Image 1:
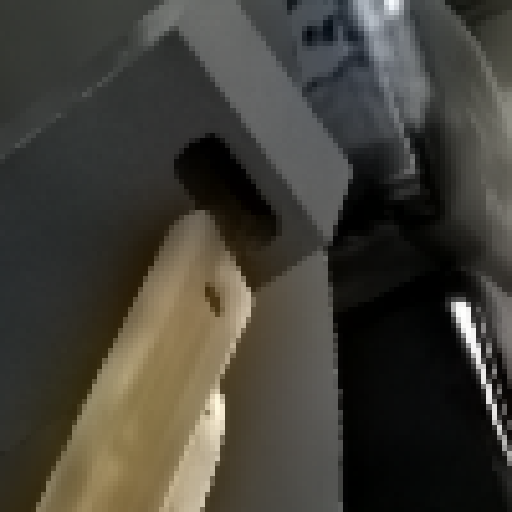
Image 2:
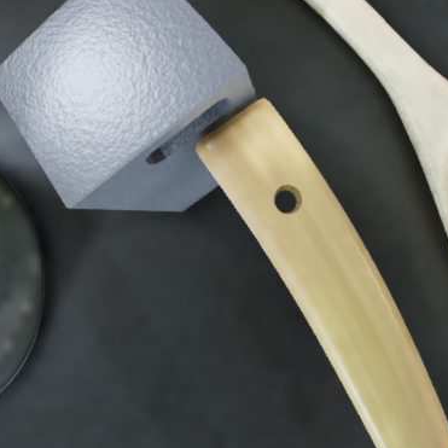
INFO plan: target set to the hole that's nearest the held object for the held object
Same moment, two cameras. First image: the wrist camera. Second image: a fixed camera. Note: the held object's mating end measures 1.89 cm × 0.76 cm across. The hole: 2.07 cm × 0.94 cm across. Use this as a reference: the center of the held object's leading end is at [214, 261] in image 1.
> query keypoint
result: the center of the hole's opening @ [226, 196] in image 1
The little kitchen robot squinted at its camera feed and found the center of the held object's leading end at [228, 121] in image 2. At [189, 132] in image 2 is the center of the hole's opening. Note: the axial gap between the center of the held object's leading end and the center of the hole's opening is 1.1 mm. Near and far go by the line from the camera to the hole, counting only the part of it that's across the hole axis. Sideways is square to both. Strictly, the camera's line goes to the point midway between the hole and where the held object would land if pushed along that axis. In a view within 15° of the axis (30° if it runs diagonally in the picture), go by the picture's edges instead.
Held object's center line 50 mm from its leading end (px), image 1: [157, 389]
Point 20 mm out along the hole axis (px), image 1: [207, 241]
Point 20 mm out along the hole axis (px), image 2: [249, 217]
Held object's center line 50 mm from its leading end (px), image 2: [360, 326]
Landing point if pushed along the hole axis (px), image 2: [225, 117]
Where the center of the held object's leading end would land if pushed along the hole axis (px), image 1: [215, 259]

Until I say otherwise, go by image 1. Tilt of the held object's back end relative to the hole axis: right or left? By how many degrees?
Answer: Left, 0.4 degrees

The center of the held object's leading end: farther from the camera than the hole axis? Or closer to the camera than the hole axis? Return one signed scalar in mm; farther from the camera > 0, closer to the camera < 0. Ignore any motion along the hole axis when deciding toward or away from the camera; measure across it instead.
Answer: 10.4

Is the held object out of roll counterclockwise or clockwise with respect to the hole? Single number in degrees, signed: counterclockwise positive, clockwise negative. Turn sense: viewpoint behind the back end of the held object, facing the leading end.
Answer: -8.7

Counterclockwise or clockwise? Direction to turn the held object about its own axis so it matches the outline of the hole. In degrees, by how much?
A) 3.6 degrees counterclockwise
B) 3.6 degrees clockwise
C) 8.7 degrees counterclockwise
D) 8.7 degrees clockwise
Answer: C

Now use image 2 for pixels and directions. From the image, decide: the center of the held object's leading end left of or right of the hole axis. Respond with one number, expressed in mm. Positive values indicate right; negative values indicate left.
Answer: 7.8

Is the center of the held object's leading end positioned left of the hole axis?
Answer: No
